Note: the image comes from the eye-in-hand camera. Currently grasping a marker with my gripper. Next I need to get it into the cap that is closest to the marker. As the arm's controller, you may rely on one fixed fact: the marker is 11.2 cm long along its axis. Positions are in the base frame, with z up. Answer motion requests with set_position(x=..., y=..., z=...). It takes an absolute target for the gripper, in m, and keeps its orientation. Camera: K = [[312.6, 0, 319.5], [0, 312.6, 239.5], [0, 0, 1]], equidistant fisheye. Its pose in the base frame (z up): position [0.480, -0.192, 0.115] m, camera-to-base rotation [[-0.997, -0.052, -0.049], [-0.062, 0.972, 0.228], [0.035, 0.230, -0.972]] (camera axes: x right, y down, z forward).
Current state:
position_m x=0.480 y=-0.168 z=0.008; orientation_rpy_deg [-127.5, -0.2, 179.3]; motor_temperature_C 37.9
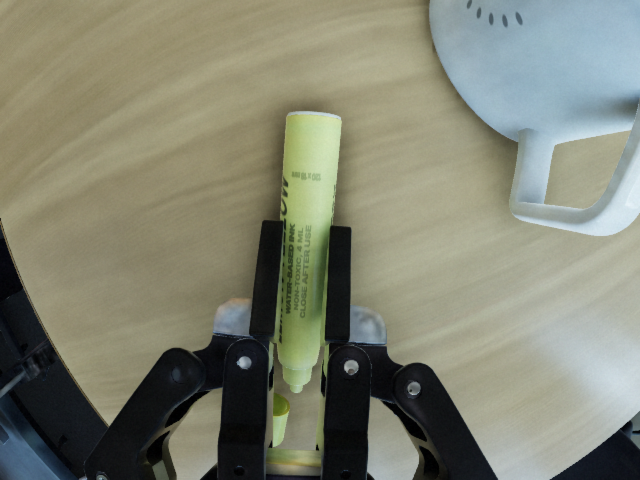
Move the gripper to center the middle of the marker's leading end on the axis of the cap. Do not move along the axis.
set_position(x=0.488, y=-0.170, z=0.009)
